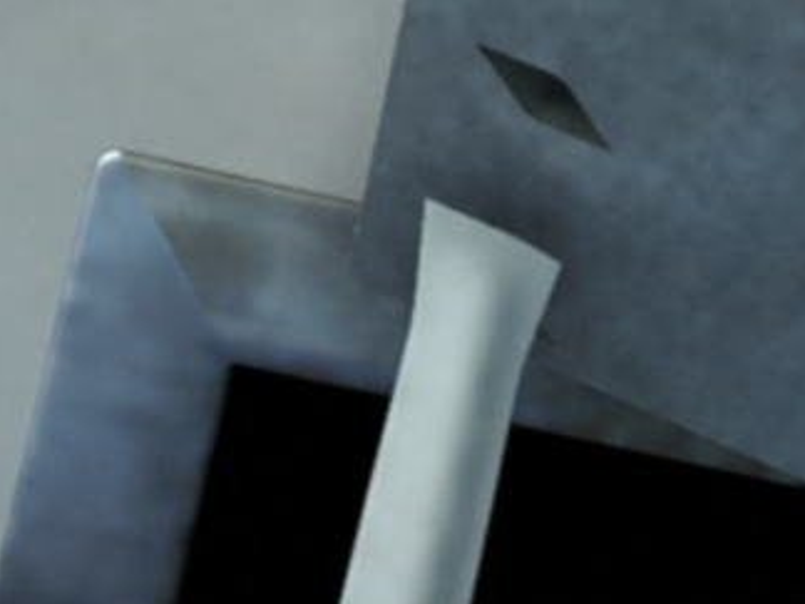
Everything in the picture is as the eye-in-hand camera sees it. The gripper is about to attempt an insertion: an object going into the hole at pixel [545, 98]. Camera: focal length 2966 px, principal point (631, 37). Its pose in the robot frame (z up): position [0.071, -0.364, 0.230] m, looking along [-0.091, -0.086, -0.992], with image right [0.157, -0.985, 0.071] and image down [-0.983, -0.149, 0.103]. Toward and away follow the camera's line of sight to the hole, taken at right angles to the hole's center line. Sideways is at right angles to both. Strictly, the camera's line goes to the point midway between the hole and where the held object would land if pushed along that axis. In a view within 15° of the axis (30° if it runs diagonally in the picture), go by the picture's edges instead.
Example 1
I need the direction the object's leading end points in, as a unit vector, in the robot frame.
[0.66, -0.10, -0.75]

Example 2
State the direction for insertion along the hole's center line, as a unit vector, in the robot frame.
[0.58, -0.32, -0.75]

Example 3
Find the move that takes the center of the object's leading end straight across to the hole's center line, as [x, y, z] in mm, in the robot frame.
[7.6, -0.1, 5.9]

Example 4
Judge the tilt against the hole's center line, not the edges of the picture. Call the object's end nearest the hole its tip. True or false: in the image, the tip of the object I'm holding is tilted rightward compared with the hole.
False

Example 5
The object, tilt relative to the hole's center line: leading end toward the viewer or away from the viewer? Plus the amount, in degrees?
1° toward

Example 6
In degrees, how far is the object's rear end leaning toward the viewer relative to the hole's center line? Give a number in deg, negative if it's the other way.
-1

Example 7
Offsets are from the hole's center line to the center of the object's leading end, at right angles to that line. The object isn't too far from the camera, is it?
Yes, it is.
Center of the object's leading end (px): (495, 230)
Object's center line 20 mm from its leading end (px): (450, 421)
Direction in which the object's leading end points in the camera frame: [0.14, -0.71, 0.69]

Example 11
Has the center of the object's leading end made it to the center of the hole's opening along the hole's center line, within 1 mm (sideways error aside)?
No
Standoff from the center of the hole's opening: 7.0 mm
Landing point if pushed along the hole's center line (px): (527, 177)
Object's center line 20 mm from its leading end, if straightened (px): (396, 394)
